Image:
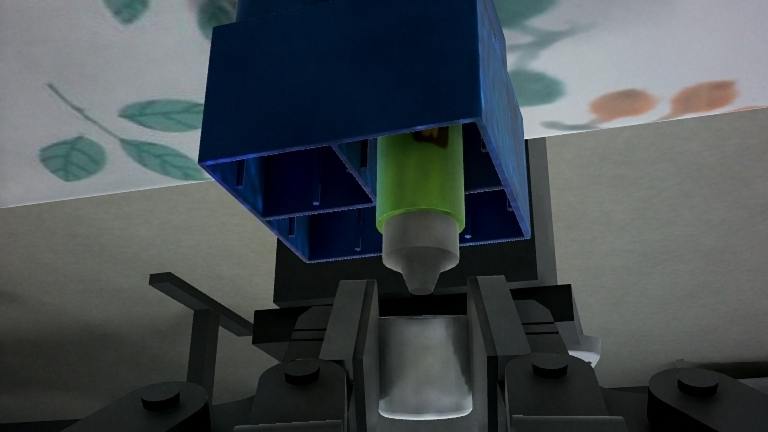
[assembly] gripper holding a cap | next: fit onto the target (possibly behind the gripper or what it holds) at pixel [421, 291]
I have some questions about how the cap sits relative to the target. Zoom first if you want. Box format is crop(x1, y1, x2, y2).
crop(300, 250, 480, 430)
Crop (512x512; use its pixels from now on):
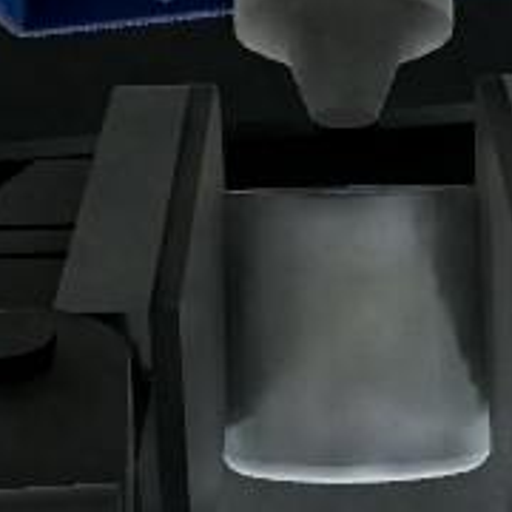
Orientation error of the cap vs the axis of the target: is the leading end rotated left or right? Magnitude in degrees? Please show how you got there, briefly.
Leading end at (347, 188)
10 mm back along its center line: (352, 338)
If it were straight, that would be at (349, 335)
The difference has a component of 3.1 px right
At about 15.08 px/mm, that's 3.1 / 15.08 = 0.2 mm
Its back end leans asin(0.2 / 10) = 1° that way, so its leading end points left
Answer: 1° left
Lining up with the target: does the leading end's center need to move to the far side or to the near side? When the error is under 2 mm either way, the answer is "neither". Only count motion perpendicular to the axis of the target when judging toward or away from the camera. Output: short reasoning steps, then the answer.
Leading end at (347, 188), target at (344, 117)
Gap along the axis ≈ 5.0 mm
Pushed straight on, it lands at (347, 118)
Its miss has a component of 0.3 px to the far side
Scale that way ≈ 4.76 px/mm
Offset = 0.3 / 4.76 = 0.1 mm
Answer: neither
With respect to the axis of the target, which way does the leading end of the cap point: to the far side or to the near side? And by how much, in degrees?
18° to the near side
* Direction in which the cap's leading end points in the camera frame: [-0.03, -0.99, 0.10]
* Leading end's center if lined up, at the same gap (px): (345, 188)
